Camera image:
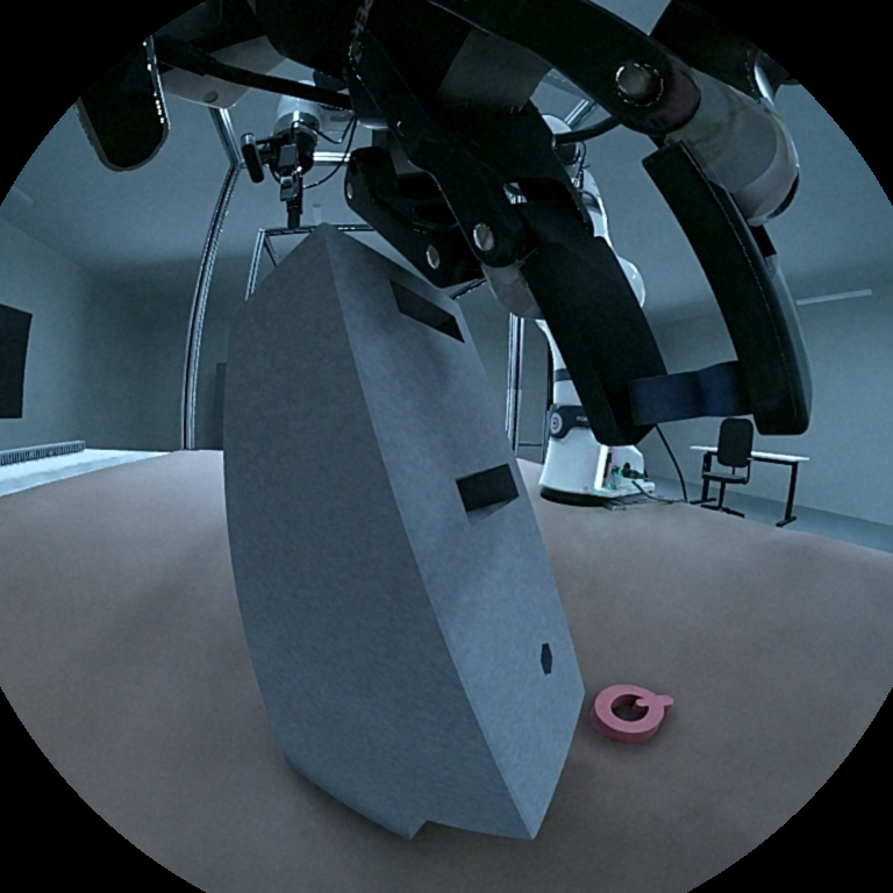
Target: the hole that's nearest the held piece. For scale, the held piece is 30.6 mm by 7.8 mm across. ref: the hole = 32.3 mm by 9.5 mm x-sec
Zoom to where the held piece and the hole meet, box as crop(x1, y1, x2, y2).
crop(260, 130, 810, 680)
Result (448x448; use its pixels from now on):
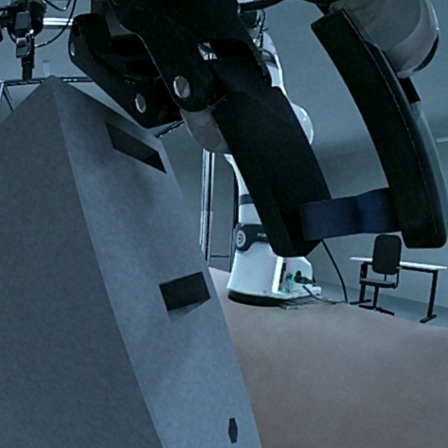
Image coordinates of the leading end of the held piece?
(301, 222)
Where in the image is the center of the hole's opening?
(189, 292)
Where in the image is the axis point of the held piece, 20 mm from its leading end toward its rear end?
(381, 211)
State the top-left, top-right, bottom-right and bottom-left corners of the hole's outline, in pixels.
(158, 283), (201, 271), (210, 298), (171, 323)
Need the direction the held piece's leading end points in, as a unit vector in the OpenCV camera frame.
[-0.92, 0.13, 0.37]
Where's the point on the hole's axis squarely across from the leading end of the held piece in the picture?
(309, 251)
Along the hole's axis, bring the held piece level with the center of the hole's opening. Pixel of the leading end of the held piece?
(168, 272)
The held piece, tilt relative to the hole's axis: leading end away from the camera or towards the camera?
towards
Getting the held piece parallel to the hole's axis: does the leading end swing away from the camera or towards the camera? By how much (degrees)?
away, 6 degrees
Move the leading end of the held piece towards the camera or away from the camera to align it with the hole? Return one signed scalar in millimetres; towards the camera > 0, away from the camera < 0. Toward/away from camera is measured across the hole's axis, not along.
-8.9
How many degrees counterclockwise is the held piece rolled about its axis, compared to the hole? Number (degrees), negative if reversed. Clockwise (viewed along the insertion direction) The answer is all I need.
4
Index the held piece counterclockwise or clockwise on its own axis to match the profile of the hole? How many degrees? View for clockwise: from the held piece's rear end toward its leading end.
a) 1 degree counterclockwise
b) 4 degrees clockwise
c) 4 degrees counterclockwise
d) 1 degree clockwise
b
